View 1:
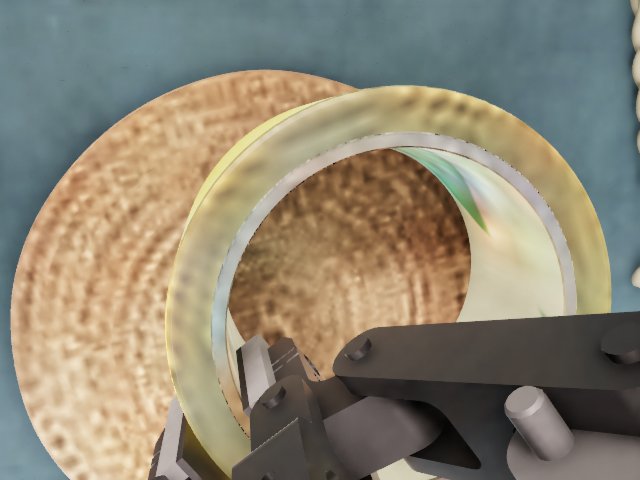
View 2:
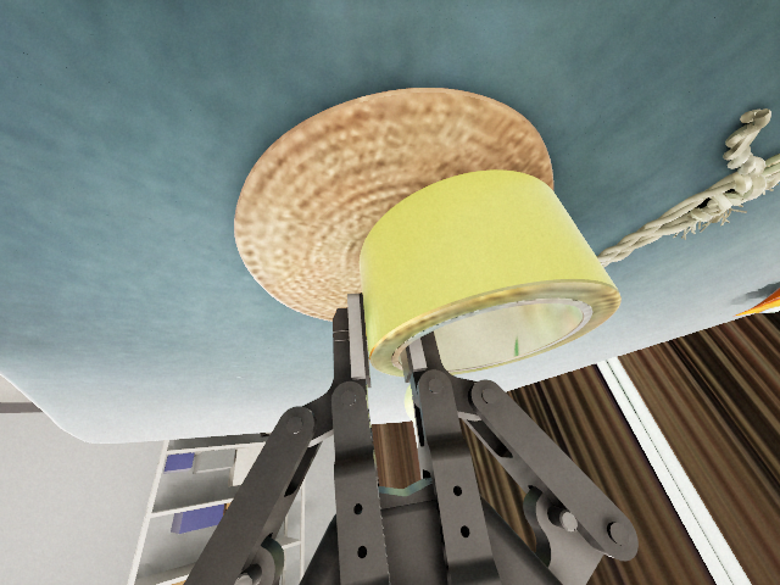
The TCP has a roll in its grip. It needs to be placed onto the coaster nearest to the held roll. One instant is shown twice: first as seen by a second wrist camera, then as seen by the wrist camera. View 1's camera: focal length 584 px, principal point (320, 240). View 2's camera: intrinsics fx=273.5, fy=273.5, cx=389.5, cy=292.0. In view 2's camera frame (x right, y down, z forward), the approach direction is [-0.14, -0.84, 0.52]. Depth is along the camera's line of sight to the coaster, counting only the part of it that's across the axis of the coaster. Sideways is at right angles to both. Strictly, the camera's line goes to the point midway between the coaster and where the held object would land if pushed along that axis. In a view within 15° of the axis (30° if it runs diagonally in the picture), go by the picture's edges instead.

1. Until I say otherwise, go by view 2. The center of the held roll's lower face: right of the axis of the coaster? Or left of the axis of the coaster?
Right
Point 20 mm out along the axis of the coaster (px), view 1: (292, 358)
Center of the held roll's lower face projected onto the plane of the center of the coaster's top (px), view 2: (453, 251)
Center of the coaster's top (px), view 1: (285, 334)
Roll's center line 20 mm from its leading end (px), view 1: (368, 289)
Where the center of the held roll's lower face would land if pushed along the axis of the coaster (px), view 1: (349, 269)
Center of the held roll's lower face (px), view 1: (351, 271)
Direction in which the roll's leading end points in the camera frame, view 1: [-0.17, -0.18, 0.97]
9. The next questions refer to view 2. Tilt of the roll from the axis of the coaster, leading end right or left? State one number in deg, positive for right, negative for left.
0
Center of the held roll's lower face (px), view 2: (454, 255)
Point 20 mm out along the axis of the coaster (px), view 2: (408, 292)
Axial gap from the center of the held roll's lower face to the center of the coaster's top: 2.8 mm
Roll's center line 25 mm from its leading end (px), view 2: (468, 296)
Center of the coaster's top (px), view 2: (401, 260)
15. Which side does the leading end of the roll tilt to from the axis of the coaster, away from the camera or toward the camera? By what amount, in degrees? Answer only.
Toward, 1°
